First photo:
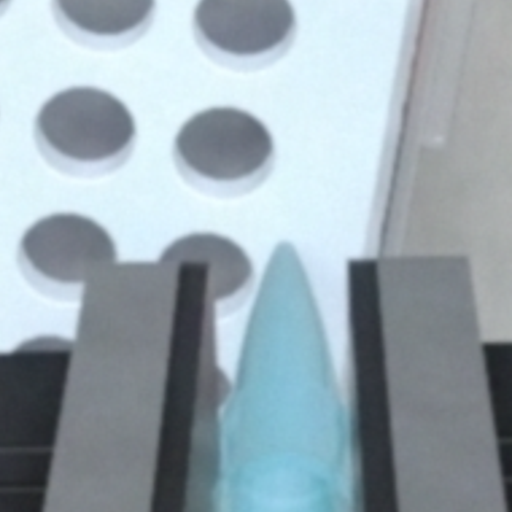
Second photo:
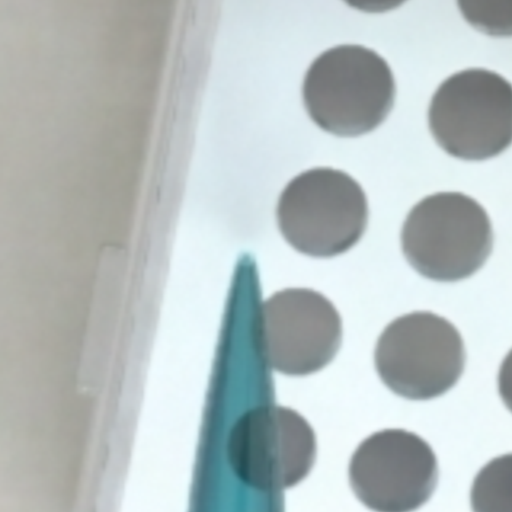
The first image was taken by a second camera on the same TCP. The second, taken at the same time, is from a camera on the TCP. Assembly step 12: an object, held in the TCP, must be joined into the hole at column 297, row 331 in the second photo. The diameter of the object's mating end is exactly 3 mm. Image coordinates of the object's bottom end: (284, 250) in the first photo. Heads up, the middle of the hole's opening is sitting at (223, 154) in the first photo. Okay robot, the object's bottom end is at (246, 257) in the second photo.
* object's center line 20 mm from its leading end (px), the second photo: (241, 370)
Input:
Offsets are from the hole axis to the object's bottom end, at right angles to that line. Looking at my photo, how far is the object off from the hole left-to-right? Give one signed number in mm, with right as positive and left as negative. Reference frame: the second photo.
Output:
-4 mm
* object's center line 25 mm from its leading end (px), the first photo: (285, 331)
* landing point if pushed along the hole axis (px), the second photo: (246, 250)
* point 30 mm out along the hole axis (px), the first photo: (212, 333)
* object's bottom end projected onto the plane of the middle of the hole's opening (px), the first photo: (285, 236)
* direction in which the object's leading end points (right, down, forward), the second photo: [0.09, -0.44, 0.90]
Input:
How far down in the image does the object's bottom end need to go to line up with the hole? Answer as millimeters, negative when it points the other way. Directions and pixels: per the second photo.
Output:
7
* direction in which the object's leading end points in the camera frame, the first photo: [-0.01, -0.18, 0.98]
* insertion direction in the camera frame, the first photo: [0.00, -0.39, 0.92]
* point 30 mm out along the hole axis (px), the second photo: (306, 434)
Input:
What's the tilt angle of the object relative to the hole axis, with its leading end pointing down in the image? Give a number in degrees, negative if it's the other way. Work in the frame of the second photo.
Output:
-12.5
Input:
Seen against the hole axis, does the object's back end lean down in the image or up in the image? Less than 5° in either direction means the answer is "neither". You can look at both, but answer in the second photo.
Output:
down
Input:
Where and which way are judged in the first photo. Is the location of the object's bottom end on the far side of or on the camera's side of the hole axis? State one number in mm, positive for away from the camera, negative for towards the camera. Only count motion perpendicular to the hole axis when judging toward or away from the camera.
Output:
7
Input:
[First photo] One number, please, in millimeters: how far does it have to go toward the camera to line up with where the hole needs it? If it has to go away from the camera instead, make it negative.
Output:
+7 mm
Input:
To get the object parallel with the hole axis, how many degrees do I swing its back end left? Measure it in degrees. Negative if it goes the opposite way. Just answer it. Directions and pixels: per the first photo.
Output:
0.0
